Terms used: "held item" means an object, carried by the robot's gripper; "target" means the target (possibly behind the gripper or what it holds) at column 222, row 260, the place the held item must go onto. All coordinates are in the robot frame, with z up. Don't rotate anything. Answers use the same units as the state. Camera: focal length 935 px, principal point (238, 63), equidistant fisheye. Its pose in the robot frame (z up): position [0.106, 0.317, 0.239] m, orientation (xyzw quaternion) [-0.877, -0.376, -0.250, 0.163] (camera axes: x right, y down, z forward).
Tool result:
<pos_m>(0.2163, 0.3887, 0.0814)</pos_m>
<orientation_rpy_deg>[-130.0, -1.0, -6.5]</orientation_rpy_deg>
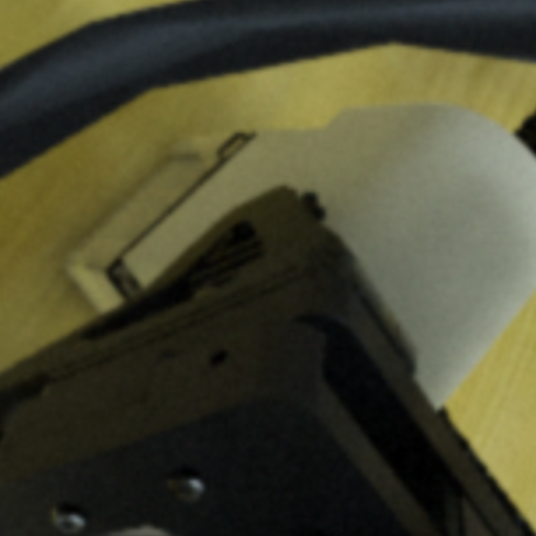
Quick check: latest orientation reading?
[-130.0, -1.0, -6.5]
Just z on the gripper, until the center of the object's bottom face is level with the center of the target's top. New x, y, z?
(0.2163, 0.3887, 0.0656)
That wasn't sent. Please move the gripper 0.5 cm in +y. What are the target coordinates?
(0.2163, 0.3937, 0.0814)
